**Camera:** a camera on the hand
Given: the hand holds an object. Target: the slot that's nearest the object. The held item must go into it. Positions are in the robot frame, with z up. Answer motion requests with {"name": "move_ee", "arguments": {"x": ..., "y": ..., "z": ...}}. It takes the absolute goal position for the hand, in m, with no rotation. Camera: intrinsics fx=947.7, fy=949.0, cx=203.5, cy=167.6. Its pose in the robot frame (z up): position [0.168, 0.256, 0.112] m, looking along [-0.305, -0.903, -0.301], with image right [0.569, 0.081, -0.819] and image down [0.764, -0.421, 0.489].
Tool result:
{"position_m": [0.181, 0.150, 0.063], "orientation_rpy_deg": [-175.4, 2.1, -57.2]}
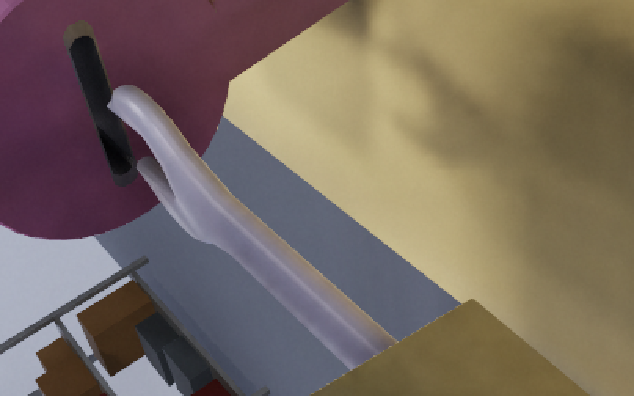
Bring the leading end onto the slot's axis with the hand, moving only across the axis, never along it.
{"name": "move_ee", "arguments": {"x": 0.179, "y": 0.153, "z": 0.065}}
